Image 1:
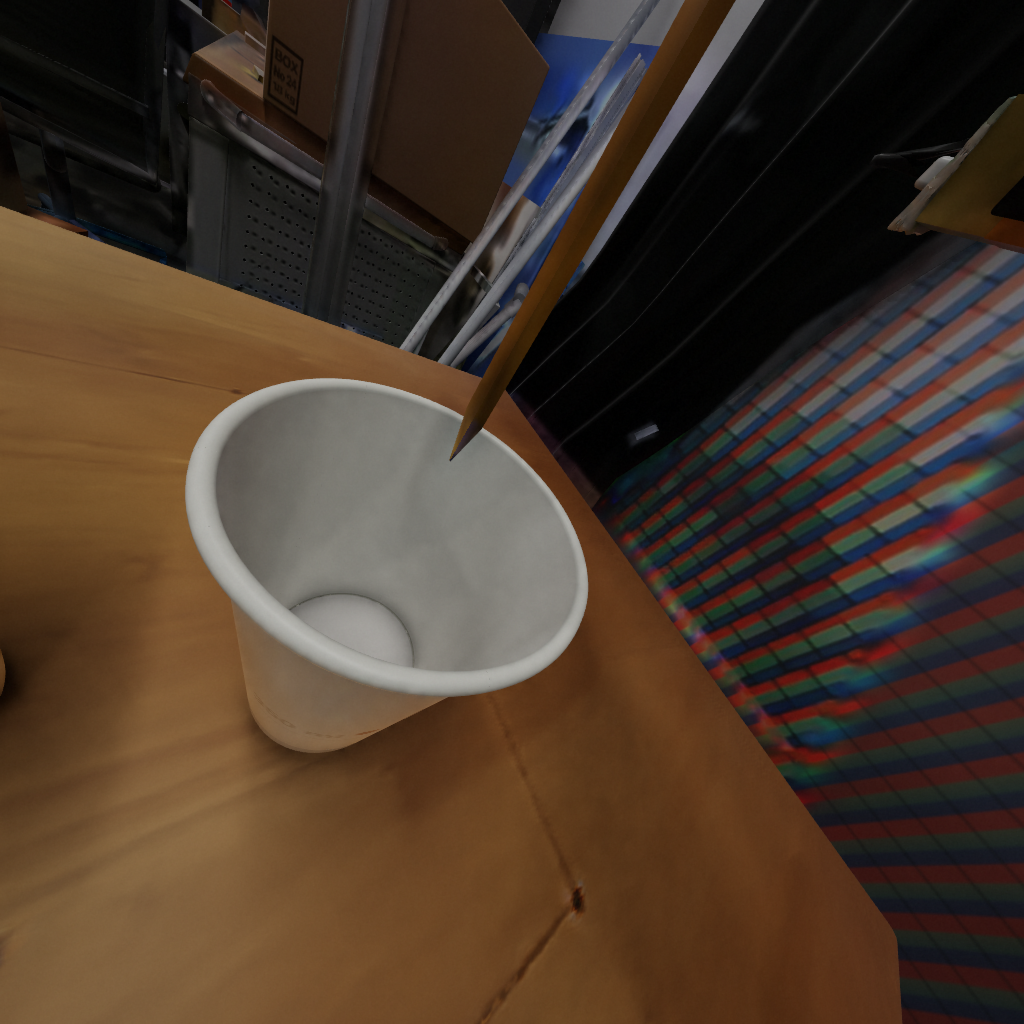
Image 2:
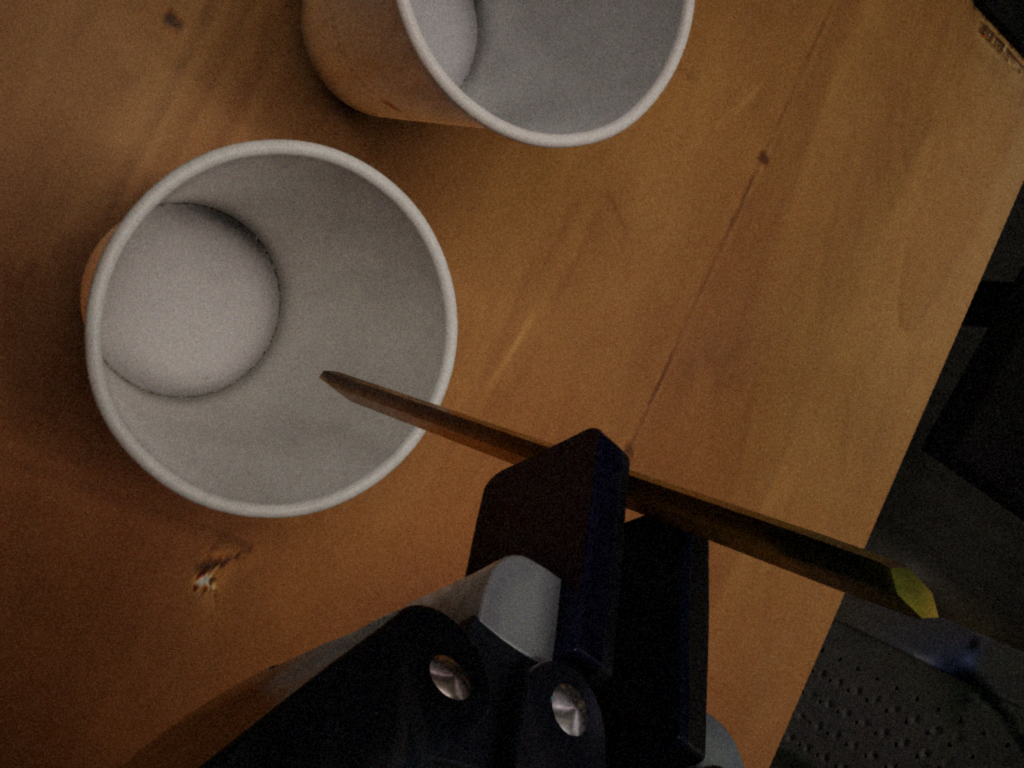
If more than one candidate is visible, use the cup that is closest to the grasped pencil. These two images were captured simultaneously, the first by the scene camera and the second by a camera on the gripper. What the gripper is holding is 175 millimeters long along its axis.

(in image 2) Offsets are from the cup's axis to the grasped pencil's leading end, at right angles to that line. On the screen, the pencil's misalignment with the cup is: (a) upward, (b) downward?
(b) downward
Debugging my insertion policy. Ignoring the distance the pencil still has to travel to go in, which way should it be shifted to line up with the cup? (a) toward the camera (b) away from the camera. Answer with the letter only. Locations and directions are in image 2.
a
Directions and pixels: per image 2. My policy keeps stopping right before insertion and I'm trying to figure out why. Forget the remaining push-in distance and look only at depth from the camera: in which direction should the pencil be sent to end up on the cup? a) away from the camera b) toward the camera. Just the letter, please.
b
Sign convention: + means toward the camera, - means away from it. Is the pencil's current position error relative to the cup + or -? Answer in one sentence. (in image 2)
The error is -.
